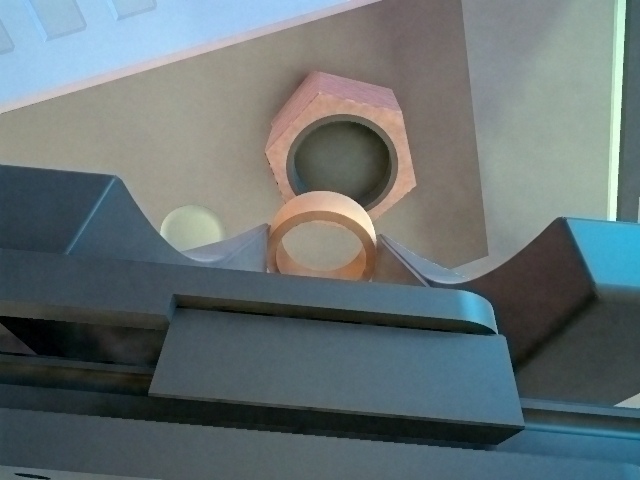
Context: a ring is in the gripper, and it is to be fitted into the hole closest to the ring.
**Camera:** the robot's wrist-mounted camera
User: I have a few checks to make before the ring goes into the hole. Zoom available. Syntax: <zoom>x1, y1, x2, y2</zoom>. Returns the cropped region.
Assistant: <zoom>220, 50, 490, 320</zoom>
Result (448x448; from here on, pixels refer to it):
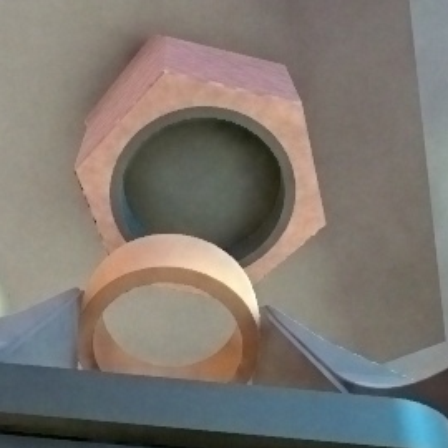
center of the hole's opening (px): (202, 198)
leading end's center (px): (170, 310)
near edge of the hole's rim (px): (202, 117)
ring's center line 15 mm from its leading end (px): (167, 346)
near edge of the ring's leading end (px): (168, 232)
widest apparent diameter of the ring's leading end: 171 px
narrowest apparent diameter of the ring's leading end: 145 px
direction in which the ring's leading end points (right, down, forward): [0.04, -0.53, 0.85]
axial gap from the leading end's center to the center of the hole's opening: 27.0 mm
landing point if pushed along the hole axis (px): (171, 254)

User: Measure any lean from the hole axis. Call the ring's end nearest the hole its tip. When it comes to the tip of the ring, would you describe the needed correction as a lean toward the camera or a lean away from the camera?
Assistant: Toward

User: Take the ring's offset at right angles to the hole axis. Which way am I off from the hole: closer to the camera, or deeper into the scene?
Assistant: Deeper into the scene.

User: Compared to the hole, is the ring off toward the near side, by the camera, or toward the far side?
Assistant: Toward the far side, 16.4 mm.

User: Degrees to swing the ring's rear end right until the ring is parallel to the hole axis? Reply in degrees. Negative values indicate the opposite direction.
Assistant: 1
